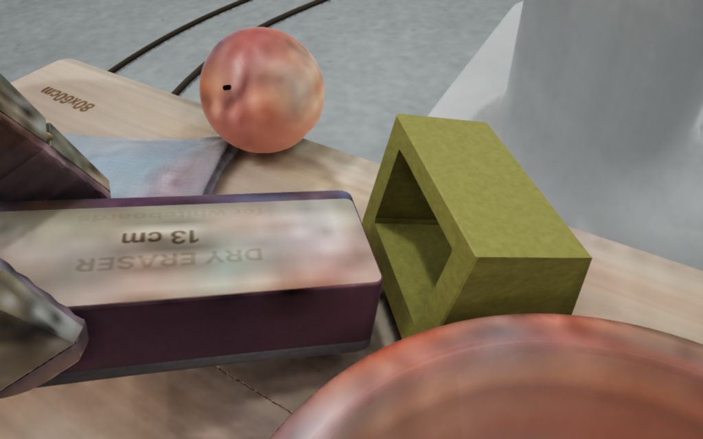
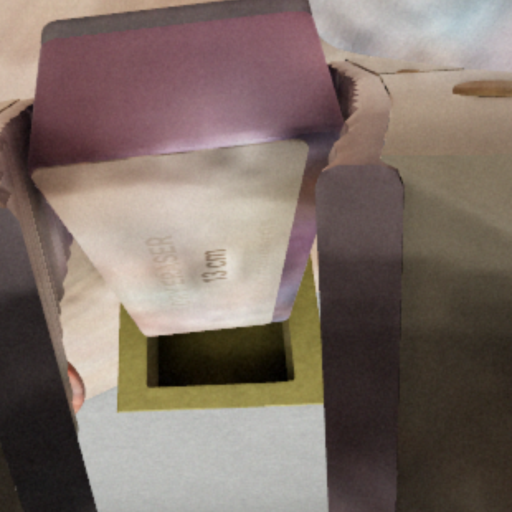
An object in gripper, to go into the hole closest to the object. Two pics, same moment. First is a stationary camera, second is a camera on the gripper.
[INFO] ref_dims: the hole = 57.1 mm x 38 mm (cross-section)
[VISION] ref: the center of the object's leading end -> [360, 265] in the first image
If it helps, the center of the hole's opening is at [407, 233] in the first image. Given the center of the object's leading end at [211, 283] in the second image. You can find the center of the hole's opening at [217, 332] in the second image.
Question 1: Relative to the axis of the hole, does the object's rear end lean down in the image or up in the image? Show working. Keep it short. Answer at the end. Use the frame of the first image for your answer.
Leading end at [360, 265]
50 mm back along its center line: [225, 275]
If it were straight, that would be at [225, 265]
The difference has a component of 10.3 px down in the image
At about 2.85 px/mm, that's 10.3 / 2.85 = 3.6 mm
Its rear end leans asin(3.6 / 50) = 4° that way, so its leading end points up in the image
Answer: Down
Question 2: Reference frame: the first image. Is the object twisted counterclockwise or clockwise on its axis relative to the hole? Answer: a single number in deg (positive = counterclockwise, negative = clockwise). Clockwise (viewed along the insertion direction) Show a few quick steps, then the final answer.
Across its leading end, its midline runs from [355, 297] to [366, 230]
Matched to the hole, that would run from [354, 296] to [367, 232]
So it's rolled about 3° counterclockwise
Answer: 3
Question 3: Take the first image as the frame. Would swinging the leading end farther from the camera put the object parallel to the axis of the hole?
Yes
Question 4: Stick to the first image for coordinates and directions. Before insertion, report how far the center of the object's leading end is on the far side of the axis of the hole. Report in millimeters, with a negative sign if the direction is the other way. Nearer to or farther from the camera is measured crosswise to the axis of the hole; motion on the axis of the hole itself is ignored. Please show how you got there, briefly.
Leading end at [360, 265], hole at [407, 233]
Gap along the axis ≈ 14.4 mm
Pushed straight in, it lands at [395, 266]
Its miss has a component of 11.4 px farther from the camera
Scale that way ≈ 1.08 px/mm
Offset = 11.4 / 1.08 = 10.6 mm
Answer: 10.6
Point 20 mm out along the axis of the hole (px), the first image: [356, 232]
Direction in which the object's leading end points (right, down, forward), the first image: [0.97, -0.05, 0.25]
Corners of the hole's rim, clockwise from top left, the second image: [146, 287], [284, 279], [295, 381], [146, 387]
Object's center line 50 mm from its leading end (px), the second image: [204, 234]
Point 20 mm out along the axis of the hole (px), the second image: [215, 326]
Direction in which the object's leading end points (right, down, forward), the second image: [0.07, 0.53, 0.84]
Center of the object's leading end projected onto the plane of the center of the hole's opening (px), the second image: [213, 290]
